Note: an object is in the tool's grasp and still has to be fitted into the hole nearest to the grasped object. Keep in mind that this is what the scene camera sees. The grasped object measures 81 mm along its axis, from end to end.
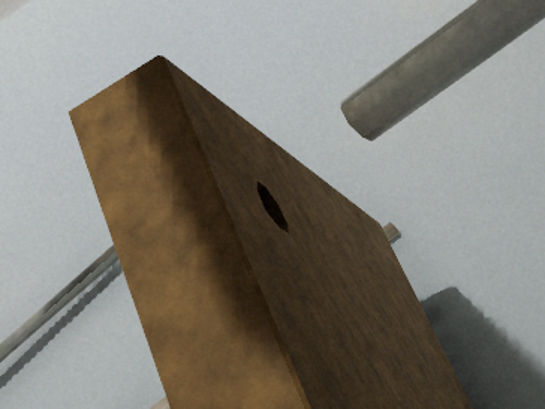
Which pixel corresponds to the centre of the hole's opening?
[272, 207]
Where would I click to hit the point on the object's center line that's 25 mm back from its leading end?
[500, 14]
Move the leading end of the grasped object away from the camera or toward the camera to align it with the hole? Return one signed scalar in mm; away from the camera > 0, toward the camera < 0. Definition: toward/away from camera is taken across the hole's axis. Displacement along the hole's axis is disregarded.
1
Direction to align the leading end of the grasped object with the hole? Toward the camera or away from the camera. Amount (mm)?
Away, 1 mm
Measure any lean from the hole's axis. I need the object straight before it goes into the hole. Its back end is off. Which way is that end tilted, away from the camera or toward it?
Toward the camera.
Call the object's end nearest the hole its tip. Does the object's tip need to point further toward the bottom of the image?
No
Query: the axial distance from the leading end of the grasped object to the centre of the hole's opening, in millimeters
17 mm
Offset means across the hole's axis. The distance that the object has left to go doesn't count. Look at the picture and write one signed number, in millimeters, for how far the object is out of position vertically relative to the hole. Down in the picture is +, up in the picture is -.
-5 mm
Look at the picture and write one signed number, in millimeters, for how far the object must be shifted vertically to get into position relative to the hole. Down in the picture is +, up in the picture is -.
+5 mm
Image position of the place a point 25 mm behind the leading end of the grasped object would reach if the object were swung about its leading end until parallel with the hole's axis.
[515, 30]
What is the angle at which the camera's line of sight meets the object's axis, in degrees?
73°
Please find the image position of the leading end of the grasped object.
[356, 121]
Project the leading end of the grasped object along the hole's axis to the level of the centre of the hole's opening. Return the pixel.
[253, 179]
